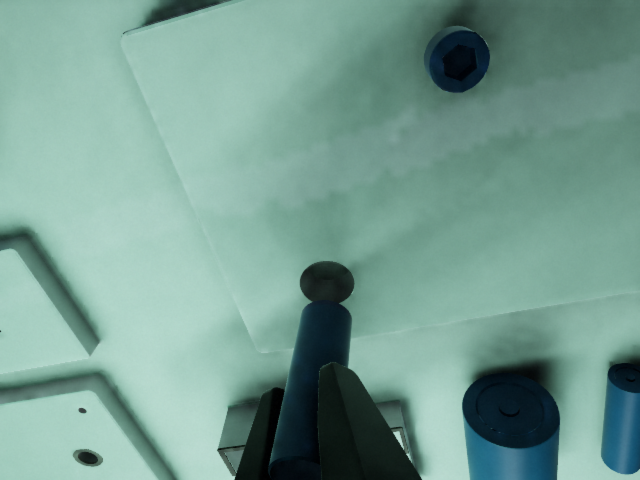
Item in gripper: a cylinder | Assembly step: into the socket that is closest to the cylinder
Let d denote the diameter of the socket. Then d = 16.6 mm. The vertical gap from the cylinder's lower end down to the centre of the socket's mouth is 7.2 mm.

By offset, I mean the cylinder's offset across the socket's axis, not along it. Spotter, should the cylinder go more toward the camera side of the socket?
Yes
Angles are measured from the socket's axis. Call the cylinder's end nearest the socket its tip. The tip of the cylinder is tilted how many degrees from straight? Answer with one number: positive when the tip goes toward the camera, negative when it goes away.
+4.8°
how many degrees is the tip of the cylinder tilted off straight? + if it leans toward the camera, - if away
+4.8°
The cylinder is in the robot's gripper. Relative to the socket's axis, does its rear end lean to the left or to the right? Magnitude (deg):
left, 4.4 degrees
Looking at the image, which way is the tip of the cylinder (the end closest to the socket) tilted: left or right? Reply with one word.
right
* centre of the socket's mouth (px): [327, 283]
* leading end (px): [326, 317]
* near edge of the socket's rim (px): [327, 261]
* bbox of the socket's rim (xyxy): [299, 261, 354, 305]
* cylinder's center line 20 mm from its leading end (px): [318, 370]
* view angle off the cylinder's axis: 45.6 degrees
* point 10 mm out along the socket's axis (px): [326, 304]
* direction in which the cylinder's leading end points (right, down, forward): [0.12, -0.58, 0.81]
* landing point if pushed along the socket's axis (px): [327, 303]
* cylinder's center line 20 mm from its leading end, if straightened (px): [324, 367]
